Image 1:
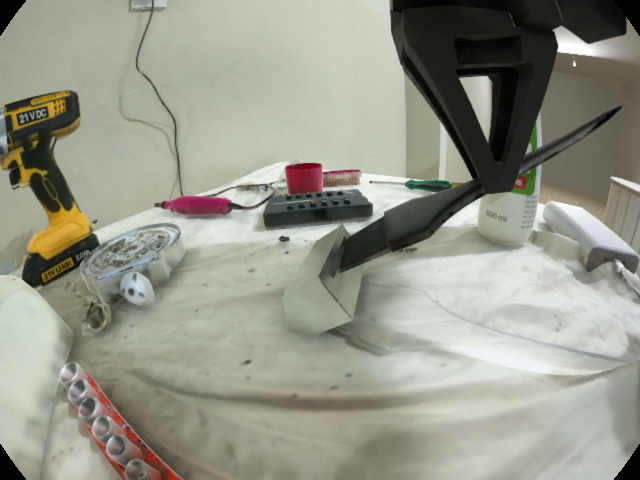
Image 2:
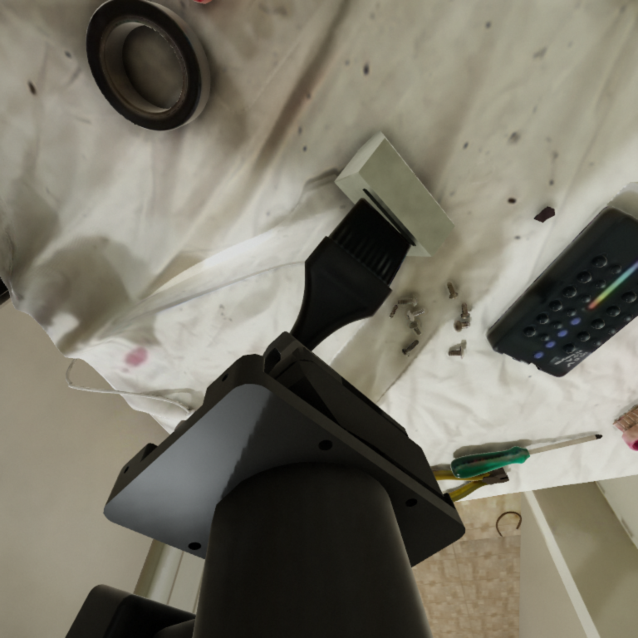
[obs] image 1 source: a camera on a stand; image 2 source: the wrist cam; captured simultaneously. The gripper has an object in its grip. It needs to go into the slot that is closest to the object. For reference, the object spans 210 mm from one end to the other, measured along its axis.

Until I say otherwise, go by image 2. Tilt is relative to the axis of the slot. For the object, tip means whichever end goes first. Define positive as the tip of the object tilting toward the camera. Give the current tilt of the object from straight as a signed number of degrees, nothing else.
6
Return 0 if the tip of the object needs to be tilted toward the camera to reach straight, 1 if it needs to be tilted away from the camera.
1
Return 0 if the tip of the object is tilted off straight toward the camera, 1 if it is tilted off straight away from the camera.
0
